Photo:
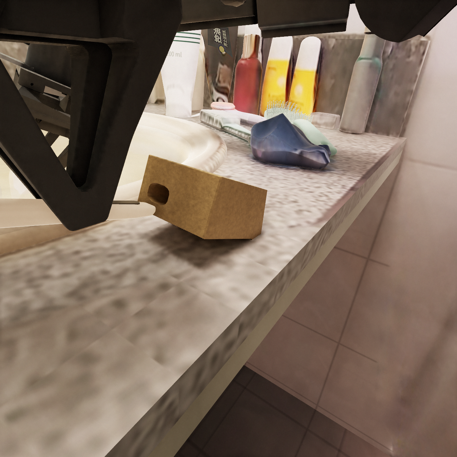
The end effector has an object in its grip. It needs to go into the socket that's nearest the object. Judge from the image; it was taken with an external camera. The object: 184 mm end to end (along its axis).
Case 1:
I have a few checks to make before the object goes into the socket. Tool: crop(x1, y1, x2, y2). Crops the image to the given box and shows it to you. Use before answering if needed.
crop(100, 160, 200, 260)
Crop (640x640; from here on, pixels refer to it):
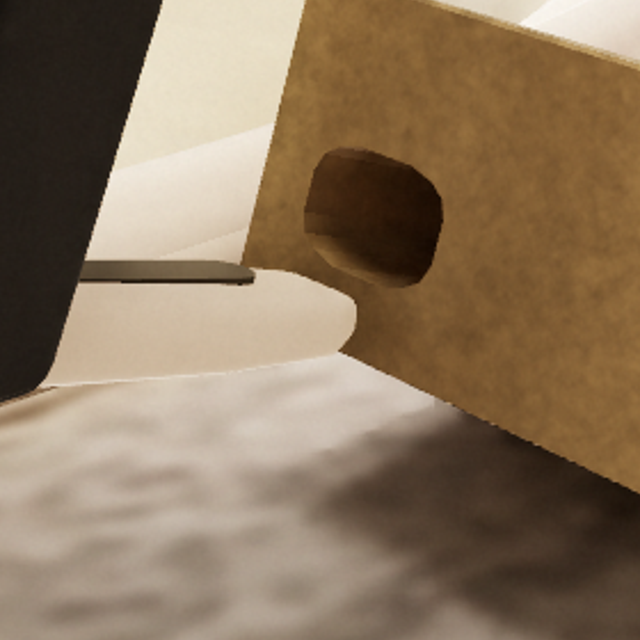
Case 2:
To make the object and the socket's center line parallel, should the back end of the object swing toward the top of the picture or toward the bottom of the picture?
up
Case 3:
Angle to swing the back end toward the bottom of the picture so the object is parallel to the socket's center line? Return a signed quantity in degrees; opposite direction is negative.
-7
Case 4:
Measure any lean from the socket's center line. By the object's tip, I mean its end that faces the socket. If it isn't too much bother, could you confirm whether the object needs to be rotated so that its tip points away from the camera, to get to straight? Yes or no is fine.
Yes
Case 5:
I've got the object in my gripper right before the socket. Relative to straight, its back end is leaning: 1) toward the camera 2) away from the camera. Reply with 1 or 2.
2
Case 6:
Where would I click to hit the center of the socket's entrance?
(371, 216)
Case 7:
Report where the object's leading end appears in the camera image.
(339, 312)
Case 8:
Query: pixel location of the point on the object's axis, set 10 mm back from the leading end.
(218, 316)
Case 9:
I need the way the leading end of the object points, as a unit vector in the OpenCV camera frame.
[0.64, -0.08, 0.76]
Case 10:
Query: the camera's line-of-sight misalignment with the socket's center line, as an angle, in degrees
48
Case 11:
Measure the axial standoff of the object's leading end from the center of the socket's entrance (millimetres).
2.5
